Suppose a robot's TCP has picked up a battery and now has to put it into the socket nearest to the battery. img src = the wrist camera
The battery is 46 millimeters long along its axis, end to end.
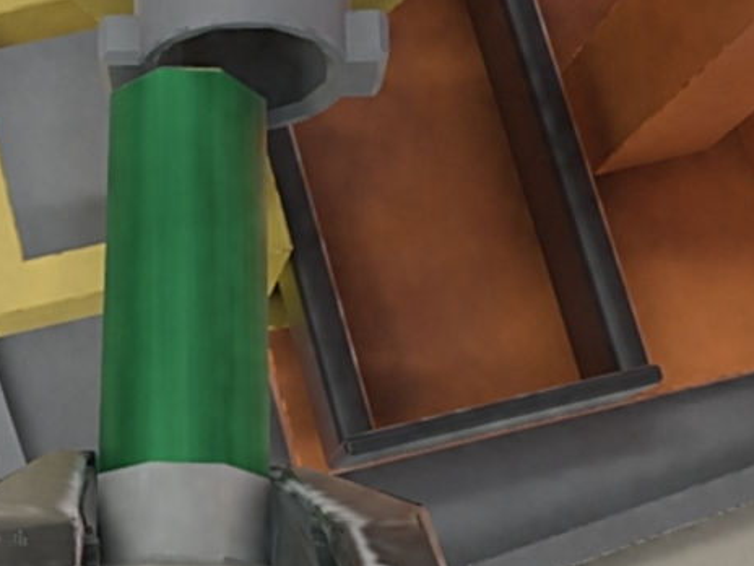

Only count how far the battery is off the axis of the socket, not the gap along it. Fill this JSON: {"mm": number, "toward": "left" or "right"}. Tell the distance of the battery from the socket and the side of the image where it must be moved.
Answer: {"mm": 5.1, "toward": "right"}
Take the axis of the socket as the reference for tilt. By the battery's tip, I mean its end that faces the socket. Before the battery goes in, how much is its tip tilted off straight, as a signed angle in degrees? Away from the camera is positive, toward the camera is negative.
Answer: +3°
